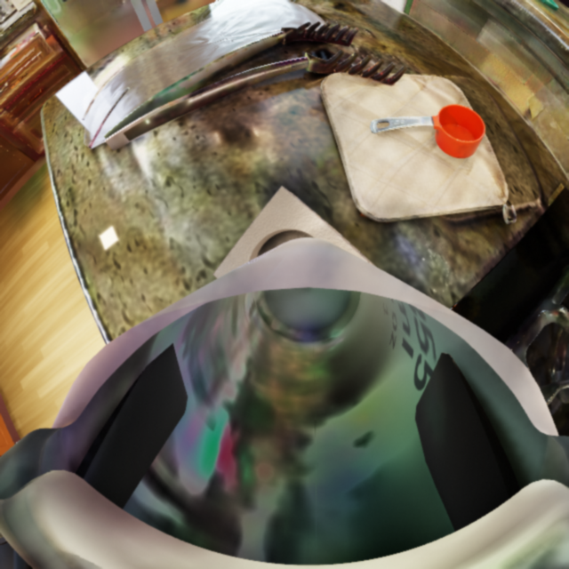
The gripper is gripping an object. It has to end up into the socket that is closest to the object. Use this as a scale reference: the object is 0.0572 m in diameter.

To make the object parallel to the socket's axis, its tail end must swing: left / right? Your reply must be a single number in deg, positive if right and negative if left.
-13
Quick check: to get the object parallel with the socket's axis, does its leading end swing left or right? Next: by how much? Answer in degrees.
right, 13°
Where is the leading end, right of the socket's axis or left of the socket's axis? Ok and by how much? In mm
right, 20.1 mm
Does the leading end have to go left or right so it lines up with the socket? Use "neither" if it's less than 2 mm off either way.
left
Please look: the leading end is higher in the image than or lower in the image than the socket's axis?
lower
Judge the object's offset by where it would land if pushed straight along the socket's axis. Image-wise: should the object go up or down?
Up
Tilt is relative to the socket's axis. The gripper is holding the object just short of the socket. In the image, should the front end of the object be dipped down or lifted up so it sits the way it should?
down
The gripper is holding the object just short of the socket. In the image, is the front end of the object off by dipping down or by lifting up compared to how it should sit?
up
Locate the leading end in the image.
(307, 289)
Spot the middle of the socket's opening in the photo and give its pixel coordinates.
(287, 272)
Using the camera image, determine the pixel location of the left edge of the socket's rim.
(247, 271)
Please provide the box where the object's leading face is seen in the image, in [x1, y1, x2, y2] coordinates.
[262, 243, 352, 332]
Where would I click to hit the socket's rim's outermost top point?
(287, 228)
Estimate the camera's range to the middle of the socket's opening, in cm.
19.3 cm
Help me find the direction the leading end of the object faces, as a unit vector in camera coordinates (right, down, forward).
[0.08, -0.18, 0.98]
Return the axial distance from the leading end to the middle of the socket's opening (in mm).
28.9 mm
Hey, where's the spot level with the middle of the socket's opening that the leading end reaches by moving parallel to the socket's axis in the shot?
(317, 284)
